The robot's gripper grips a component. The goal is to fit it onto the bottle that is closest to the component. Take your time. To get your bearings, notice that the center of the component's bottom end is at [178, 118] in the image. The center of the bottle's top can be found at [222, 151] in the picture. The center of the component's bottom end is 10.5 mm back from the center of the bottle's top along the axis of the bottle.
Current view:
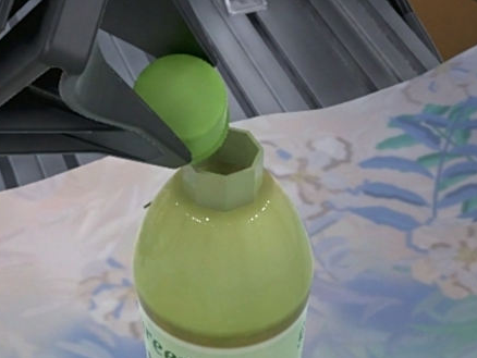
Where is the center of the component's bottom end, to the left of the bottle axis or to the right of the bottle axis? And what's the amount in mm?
14.3 mm left
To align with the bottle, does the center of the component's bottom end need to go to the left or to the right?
right
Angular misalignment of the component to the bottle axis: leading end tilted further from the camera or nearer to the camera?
further
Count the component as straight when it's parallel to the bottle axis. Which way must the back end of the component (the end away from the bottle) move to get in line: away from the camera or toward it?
Away from the camera
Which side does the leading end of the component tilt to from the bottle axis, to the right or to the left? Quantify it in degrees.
1° left
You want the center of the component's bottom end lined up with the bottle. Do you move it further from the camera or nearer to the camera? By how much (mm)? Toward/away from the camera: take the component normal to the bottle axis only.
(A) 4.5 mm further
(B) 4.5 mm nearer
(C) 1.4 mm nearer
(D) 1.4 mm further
B
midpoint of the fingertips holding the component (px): [198, 111]
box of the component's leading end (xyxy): [128, 72, 229, 166]
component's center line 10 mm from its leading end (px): [178, 107]
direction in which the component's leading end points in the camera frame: [0.08, 0.29, 0.95]
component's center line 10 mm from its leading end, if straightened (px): [178, 95]
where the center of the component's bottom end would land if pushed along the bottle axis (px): [179, 142]
